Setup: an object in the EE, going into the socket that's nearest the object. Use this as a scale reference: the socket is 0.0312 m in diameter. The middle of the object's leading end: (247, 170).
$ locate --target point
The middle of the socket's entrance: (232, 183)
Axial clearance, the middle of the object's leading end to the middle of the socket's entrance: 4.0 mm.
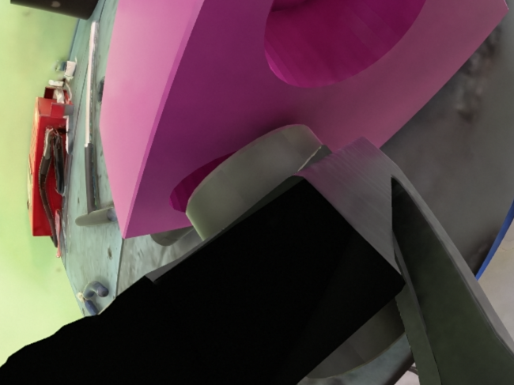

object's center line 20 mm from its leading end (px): (309, 255)
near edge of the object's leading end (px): (241, 145)
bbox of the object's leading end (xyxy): [182, 120, 305, 213]
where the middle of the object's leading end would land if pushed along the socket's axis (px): (239, 153)
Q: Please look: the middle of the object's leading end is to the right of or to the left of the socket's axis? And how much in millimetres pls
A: 4 mm right
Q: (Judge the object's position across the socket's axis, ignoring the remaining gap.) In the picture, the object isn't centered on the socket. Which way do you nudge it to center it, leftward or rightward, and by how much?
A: Leftward, 4 mm
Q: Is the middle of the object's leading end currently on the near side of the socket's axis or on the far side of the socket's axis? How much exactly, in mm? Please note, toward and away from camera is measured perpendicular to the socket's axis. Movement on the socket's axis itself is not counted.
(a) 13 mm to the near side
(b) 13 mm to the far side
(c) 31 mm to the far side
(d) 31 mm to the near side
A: a
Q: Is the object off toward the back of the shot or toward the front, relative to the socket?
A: Toward the front
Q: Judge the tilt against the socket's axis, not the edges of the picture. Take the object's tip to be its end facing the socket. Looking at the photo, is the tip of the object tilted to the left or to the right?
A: To the left.
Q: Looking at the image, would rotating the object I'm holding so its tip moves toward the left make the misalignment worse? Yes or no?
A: Yes
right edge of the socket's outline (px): (292, 156)
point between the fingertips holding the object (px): (304, 220)
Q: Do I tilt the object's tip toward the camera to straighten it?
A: No.
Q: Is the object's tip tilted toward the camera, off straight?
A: Yes.
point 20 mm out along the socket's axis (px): (267, 260)
